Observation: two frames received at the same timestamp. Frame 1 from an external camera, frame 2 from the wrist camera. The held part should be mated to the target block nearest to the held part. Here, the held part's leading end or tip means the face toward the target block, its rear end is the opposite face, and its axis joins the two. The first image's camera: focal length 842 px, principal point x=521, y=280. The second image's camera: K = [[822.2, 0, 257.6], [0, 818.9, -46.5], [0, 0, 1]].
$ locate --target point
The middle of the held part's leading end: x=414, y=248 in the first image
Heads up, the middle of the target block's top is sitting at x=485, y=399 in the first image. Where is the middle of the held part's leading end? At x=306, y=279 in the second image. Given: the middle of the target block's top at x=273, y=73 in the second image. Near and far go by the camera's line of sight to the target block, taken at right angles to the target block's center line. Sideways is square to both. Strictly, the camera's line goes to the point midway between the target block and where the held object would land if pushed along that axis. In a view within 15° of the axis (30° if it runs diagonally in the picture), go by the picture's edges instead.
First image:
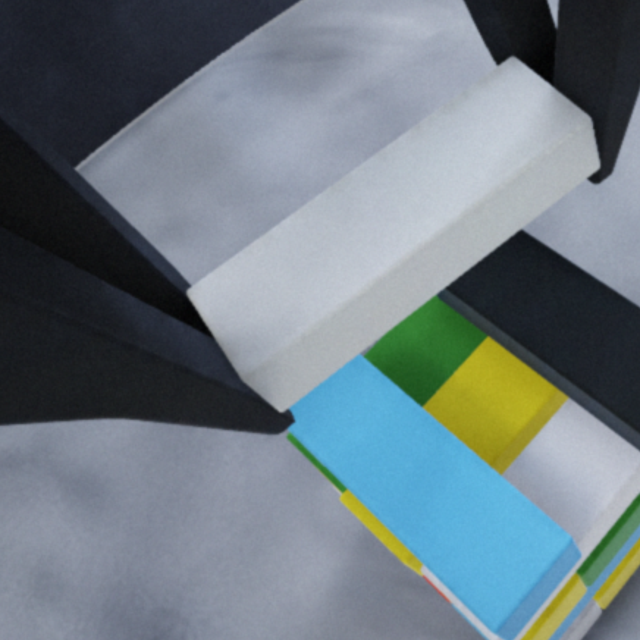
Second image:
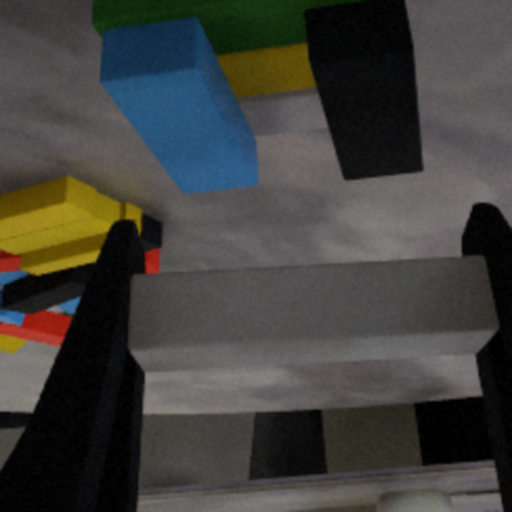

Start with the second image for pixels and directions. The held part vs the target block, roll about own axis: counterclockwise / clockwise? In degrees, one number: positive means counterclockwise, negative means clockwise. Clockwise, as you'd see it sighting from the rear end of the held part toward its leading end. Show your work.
Across its leading end, its midline runs from x=138, y=288 to x=474, y=270
Matched to the target block, that would run from x=144, y=296 to x=477, y=262
So it's rolled about 9° clockwise
Answer: -9
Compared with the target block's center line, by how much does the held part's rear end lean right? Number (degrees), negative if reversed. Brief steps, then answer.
Leading end at x=306, y=279
10 mm back along its center line: x=312, y=351
If it were straight, that would be at x=312, y=351
The difference has a component of 0.0 px right
At about 6.94 px/mm, that's 0.0 / 6.94 = 0.0 mm
Its rear end leans asin(0.0 / 10) = 0° that way
Answer: 0
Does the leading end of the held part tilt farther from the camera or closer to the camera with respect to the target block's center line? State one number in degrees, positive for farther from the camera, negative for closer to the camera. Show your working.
If it were straight, the held part would be seen about 75° from end-on
It's seen about 75° from end-on
Its rear end leans 75 - 75 = 0°
Answer: 0
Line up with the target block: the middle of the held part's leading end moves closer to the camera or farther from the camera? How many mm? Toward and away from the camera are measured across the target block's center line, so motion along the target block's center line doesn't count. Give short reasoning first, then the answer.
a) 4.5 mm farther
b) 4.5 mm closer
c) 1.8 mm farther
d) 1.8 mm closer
The second image: leading end at x=306, y=279, target block at x=273, y=73
The first image: leading end at x=414, y=248, target block at x=485, y=399
Let g be the gap along the axis, d the offset away from the second image's camera, and s the offset to the right in the second image
s ≈ 3.1 mm
In the second image it looks 31.3 mm out along the axis: 0.88 g + 0.48 d - 0.01 s = 31.3
In the first image it looks 21.6 mm out along the axis: 0.45 g - 0.88 d + 0.16 s = 21.6
Solving: g = 38.1 mm, d = -4.5 mm
Answer: a
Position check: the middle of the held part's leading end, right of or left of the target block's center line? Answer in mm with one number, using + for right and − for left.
+3.1
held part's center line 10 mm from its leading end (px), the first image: x=389, y=203
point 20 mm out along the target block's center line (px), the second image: x=280, y=177
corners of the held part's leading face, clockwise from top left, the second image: x=130, y=273, x=485, y=253, x=465, y=285, x=145, y=302
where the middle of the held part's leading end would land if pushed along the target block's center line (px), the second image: x=289, y=59
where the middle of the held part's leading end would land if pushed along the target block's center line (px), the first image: x=483, y=370
